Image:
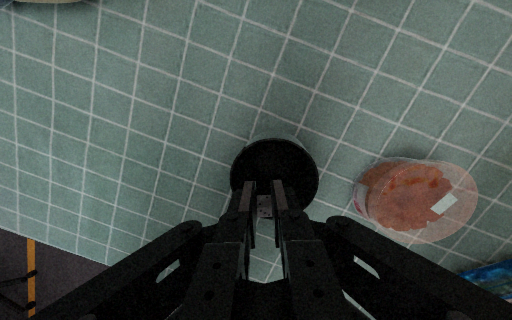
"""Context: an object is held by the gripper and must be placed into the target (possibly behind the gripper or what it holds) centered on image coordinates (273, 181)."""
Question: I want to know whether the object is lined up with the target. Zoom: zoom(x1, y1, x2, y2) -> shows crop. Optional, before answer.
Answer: zoom(200, 70, 400, 270)
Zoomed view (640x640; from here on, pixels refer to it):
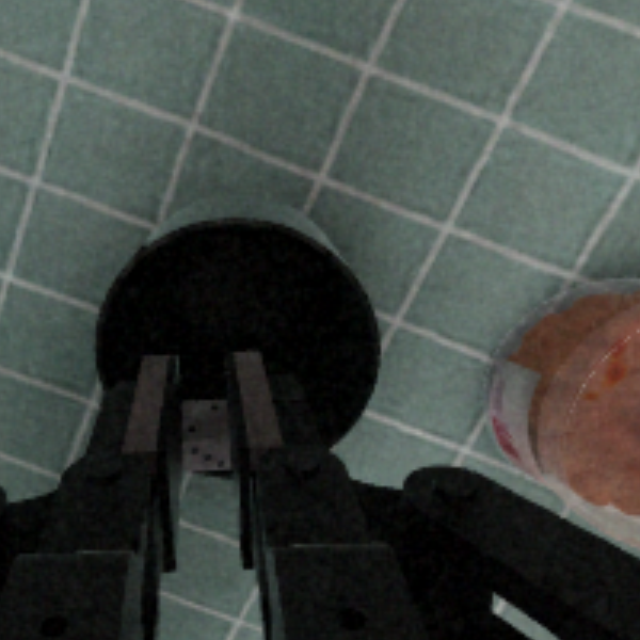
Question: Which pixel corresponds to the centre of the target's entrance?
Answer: x=234, y=357
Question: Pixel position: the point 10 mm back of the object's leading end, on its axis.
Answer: x=207, y=452
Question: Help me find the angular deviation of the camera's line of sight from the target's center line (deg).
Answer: 24°
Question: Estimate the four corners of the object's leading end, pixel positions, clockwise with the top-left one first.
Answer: x=176, y=399, x=229, y=394, x=233, y=427, x=183, y=432
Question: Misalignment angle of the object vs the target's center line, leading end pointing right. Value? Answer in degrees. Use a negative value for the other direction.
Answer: -7
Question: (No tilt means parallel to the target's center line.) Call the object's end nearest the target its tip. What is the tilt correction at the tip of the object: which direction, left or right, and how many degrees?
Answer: Right, 7°
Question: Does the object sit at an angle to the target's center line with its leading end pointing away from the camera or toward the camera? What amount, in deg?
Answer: Toward, 21°
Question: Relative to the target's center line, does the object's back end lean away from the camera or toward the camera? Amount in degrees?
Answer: Away, 21°
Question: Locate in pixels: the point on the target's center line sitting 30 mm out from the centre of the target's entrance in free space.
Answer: x=232, y=412
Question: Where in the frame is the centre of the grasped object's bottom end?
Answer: x=205, y=414
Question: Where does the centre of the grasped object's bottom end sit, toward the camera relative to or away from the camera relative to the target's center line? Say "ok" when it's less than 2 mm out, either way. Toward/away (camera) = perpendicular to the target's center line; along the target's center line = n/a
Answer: ok
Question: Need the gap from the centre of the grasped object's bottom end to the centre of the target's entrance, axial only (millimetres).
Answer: 33.7 mm
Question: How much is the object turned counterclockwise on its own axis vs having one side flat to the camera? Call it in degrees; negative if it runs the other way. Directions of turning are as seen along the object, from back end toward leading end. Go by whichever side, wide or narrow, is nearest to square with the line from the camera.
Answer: 5
